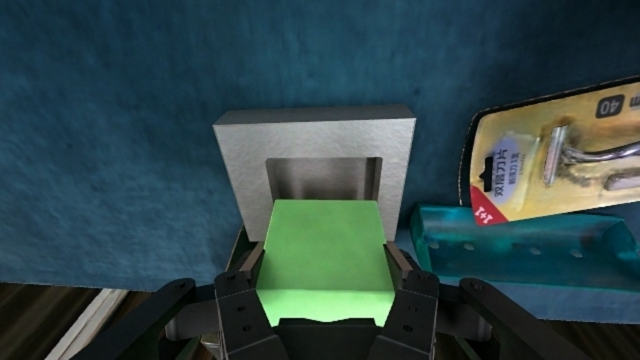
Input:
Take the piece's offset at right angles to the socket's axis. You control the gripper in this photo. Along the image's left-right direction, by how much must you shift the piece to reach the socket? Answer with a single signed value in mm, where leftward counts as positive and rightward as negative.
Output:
+1.4 mm
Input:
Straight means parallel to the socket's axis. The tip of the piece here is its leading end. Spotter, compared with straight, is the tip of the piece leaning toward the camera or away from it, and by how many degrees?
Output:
Toward the camera, 2°
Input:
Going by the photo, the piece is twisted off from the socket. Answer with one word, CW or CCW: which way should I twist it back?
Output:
CCW
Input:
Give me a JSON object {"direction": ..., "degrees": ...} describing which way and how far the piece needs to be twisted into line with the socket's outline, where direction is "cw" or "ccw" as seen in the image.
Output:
{"direction": "ccw", "degrees": 2}
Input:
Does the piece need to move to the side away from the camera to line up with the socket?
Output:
No
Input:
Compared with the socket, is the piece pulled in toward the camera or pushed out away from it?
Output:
Pushed out
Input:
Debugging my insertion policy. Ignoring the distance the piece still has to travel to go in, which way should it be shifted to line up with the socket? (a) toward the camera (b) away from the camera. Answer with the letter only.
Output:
a
